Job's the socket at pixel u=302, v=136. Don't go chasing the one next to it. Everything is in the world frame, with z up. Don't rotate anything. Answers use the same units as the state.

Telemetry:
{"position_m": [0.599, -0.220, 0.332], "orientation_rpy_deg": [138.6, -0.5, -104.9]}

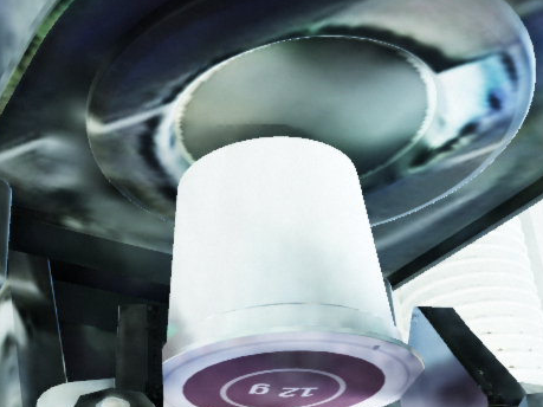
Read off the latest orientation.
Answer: [138.6, -0.5, -104.9]
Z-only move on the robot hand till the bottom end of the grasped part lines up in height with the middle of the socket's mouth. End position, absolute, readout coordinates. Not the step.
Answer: [0.599, -0.220, 0.329]
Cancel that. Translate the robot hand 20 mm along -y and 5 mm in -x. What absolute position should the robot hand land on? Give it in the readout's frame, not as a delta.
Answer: [0.594, -0.240, 0.332]
